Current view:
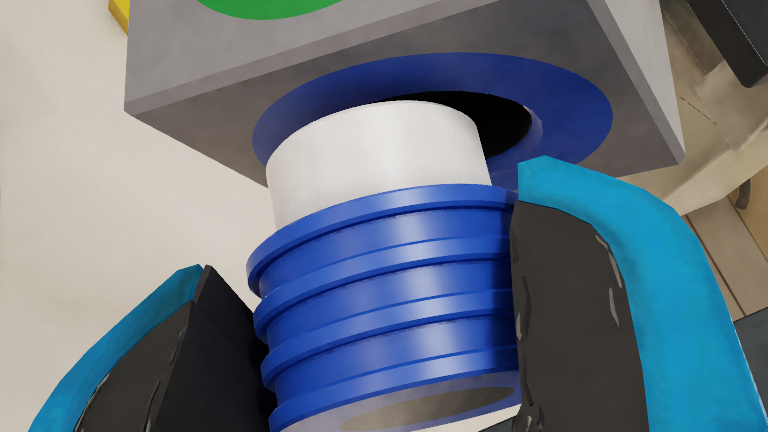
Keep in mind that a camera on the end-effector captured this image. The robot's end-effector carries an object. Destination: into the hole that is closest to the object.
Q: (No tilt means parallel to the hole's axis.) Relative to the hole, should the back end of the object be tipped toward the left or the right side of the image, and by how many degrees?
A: Toward the left side, 8 degrees

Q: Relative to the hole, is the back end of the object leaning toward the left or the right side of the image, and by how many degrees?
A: Toward the right side, 8 degrees

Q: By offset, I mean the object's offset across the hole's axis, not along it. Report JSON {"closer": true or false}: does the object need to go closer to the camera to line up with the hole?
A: {"closer": false}

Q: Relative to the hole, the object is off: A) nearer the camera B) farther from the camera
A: A

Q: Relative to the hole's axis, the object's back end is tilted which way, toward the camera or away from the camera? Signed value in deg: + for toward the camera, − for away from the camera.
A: 1
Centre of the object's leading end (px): [371, 151]
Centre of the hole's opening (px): [431, 142]
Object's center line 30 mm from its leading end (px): [412, 345]
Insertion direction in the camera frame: [-0.05, -0.94, 0.33]
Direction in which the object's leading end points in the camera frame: [-0.20, -0.92, 0.35]
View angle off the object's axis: 66°
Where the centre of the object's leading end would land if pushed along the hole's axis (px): [369, 115]
